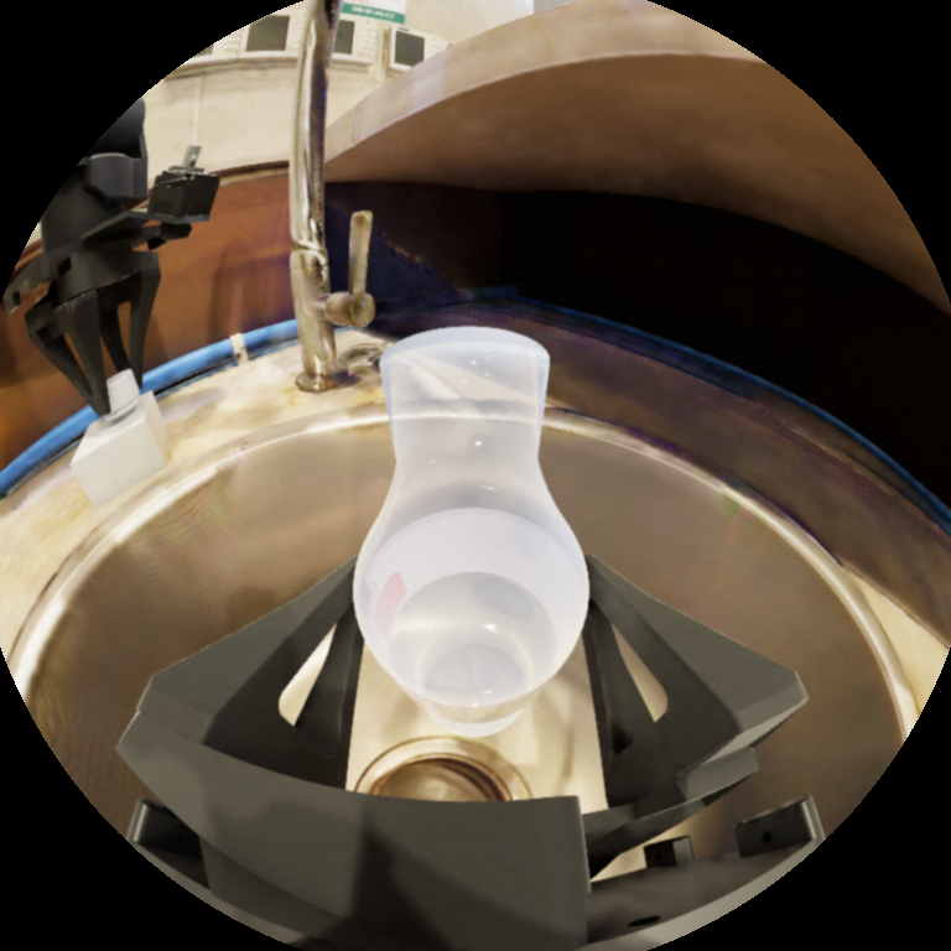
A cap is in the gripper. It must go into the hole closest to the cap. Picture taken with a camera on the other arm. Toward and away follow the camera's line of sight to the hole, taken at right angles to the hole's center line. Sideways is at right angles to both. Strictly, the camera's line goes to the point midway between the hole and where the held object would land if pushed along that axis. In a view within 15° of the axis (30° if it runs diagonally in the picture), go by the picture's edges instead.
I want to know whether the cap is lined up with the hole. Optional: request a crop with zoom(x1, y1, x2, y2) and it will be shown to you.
zoom(60, 360, 190, 490)
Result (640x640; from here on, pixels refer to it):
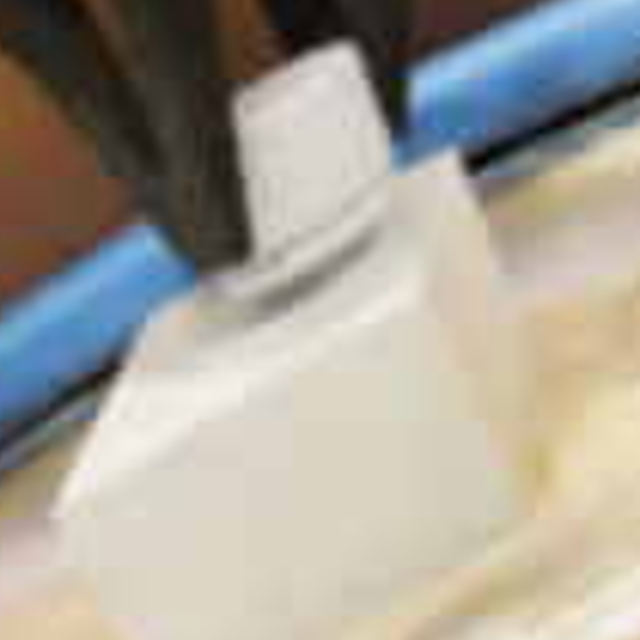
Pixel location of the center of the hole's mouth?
(295, 271)
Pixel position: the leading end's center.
(314, 238)
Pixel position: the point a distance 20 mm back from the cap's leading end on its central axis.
(262, 105)
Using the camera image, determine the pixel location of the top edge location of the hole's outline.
(398, 208)
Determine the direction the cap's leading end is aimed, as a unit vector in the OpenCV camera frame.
[-0.01, 0.78, 0.63]
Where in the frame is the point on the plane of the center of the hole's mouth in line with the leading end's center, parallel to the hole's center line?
(320, 254)
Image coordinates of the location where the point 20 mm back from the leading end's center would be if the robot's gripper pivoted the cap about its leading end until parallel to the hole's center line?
(264, 104)
